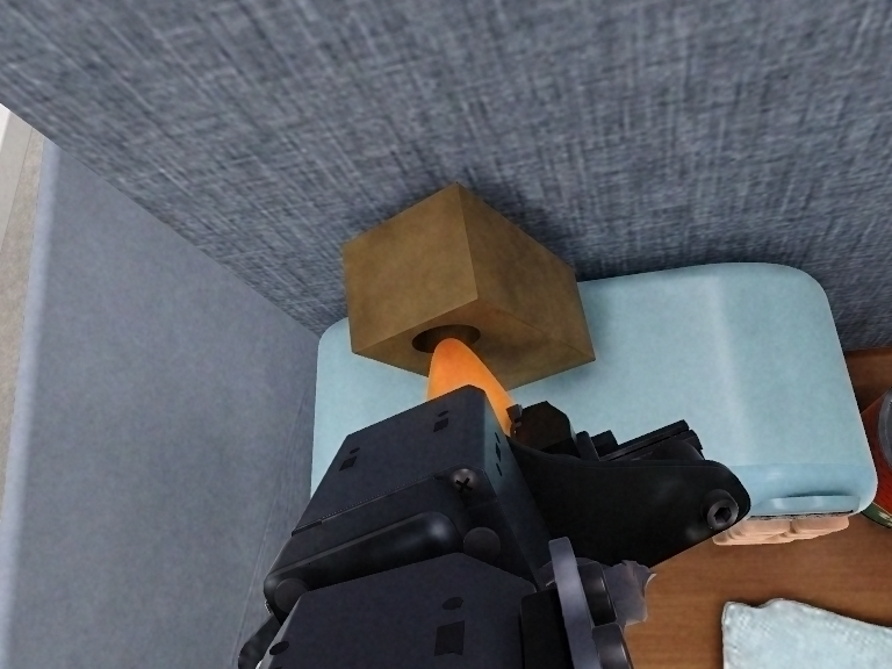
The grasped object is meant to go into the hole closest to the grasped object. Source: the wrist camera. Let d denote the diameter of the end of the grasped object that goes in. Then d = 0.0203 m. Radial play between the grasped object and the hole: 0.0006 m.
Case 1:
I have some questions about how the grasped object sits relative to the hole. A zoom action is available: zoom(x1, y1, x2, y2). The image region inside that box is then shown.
zoom(370, 300, 500, 430)
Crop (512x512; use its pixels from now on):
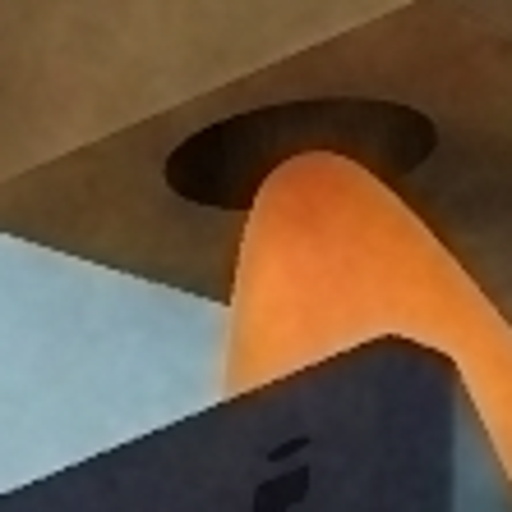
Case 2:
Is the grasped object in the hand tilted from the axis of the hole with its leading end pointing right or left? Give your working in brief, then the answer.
Leading end at [301, 157]
10 mm back along its center line: [337, 277]
If it were straight, that would be at [320, 281]
The difference has a component of 16.9 px right
At about 13.69 px/mm, that's 16.9 / 13.69 = 1.2 mm
Its back end leans asin(1.2 / 10) = 7° that way, so its leading end points left
Answer: left
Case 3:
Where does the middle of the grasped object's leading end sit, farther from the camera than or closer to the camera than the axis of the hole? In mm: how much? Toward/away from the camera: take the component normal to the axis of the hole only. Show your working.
Leading end at [301, 157], hole at [301, 156]
Gap along the axis ≈ 3.6 mm
Pushed straight in, it lands at [294, 114]
Its miss has a component of 42.6 px closer to the camera
Scale that way ≈ 5.08 px/mm
Offset = 42.6 / 5.08 = 8.4 mm
Answer: closer, 8.4 mm
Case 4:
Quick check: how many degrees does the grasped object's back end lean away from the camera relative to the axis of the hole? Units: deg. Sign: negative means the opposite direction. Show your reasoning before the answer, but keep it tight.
If it were straight, the grasped object would be seen about 67° from end-on
It's seen about 67° from end-on
Its back end leans 67 - 67 = 0°
Answer: 0
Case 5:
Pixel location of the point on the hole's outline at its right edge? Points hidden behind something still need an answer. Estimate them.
[437, 135]
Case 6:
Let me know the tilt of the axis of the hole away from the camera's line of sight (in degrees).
67°
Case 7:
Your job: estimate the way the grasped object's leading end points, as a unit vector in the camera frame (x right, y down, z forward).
[-0.26, -0.88, 0.40]
